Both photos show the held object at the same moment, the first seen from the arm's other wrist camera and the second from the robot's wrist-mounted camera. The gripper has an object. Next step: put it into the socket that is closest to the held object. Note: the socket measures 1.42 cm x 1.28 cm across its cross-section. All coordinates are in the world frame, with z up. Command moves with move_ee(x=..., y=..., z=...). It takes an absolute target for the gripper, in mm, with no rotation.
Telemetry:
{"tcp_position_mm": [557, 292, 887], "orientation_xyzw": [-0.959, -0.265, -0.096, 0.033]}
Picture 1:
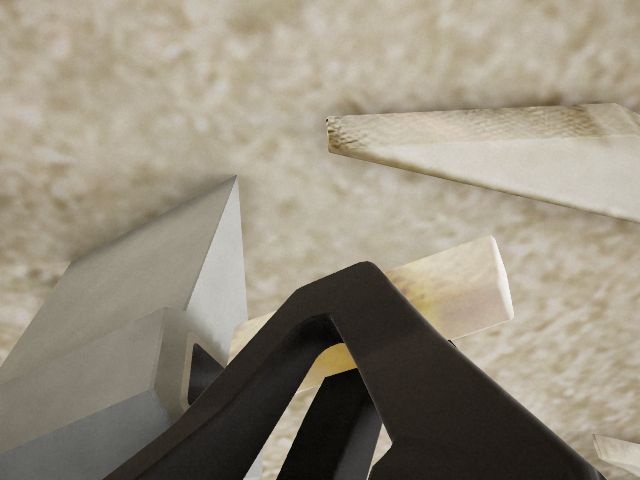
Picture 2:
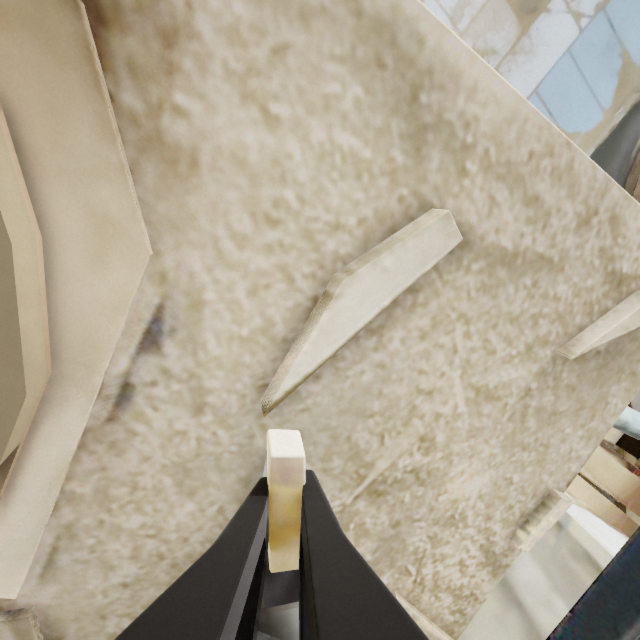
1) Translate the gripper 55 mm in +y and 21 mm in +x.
move_ee(x=578, y=347, z=887)
